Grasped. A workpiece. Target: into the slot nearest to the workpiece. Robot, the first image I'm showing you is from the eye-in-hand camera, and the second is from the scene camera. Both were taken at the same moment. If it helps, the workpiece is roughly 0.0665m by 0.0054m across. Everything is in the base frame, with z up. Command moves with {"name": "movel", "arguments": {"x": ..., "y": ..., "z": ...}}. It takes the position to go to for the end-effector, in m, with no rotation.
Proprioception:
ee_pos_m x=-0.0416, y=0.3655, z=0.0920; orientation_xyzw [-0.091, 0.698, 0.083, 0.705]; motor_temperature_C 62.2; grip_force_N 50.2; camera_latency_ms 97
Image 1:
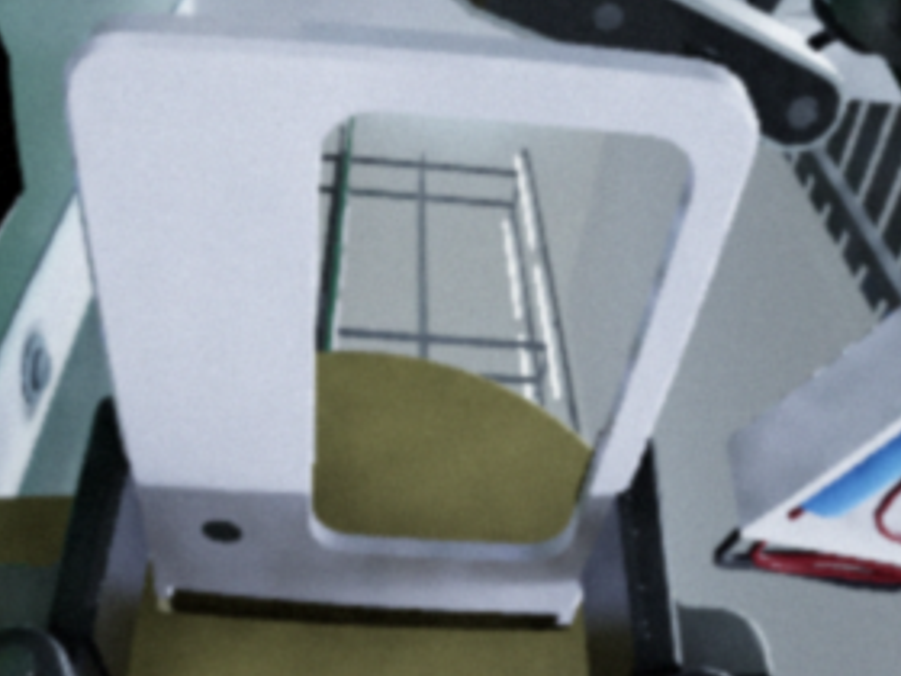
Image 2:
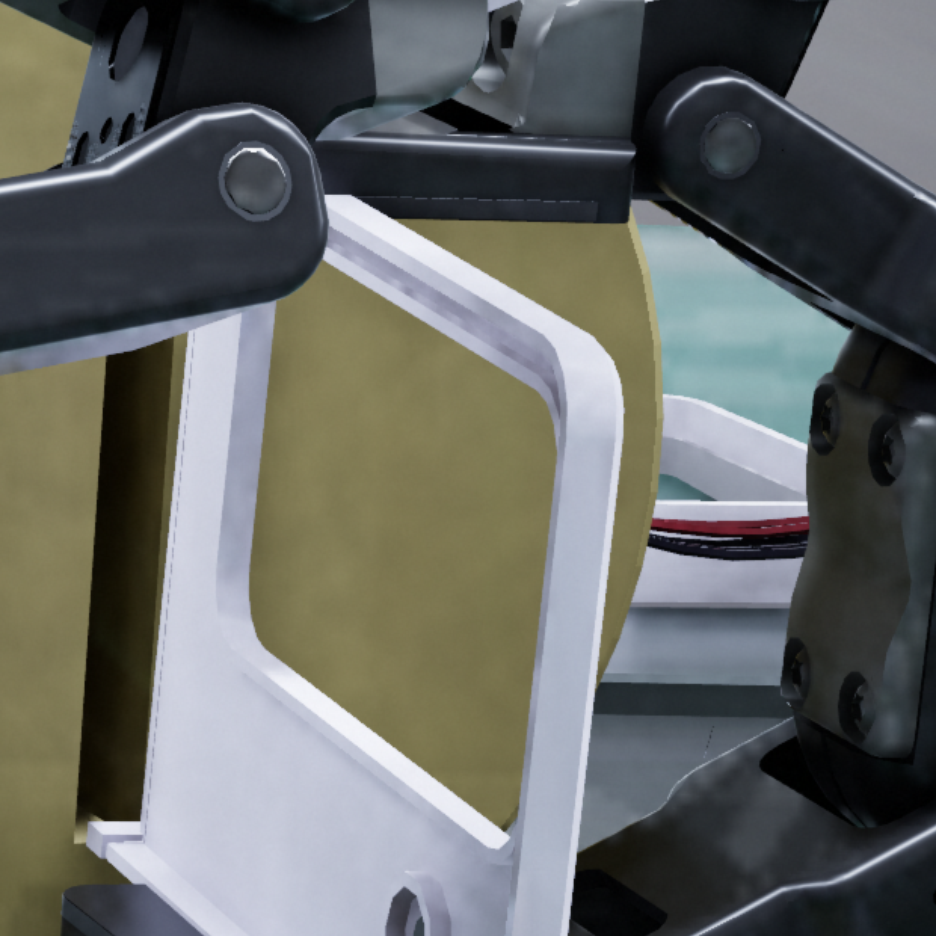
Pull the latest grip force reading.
50.2 N
